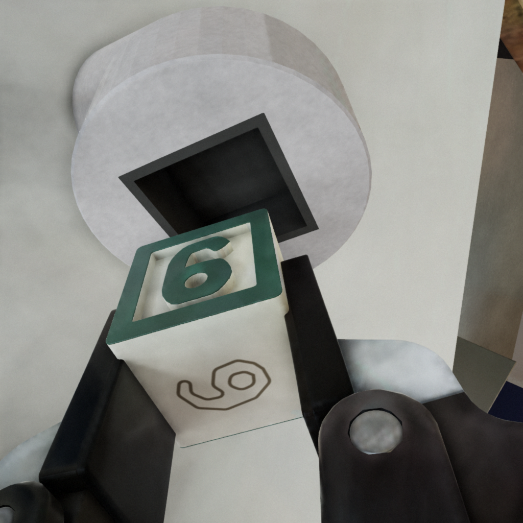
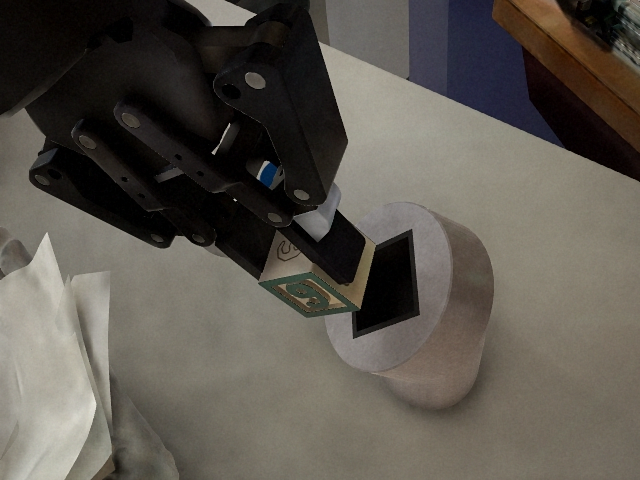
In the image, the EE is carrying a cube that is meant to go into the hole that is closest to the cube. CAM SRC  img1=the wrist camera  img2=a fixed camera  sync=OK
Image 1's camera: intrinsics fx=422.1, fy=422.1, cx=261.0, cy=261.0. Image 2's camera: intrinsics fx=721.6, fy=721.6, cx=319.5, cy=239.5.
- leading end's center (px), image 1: (223, 281)
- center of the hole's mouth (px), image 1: (225, 205)
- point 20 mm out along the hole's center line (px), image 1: (226, 262)
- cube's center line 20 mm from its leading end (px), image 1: (224, 341)
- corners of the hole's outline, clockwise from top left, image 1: (132, 181), (257, 127), (307, 226), (202, 262)
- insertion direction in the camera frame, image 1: [-0.06, -0.74, 0.67]
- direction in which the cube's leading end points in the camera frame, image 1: [-0.08, -0.55, 0.83]
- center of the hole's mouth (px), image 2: (382, 284)
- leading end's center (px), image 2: (341, 282)
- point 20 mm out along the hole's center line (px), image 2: (348, 272)
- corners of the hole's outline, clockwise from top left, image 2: (353, 261), (408, 236), (414, 310), (356, 331)
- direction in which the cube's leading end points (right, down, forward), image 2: [0.64, 0.52, 0.57]
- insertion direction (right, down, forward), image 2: [0.74, 0.28, 0.61]
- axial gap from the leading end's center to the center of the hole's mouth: 22 mm
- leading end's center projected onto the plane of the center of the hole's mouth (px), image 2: (378, 294)
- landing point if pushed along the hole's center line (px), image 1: (223, 217)
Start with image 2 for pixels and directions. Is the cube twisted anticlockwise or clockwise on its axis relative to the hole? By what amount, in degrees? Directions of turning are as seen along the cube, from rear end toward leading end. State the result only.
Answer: 8.1° clockwise
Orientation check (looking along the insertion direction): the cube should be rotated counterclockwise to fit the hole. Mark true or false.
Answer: True
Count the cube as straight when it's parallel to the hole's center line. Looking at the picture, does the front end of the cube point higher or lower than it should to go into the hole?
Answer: lower
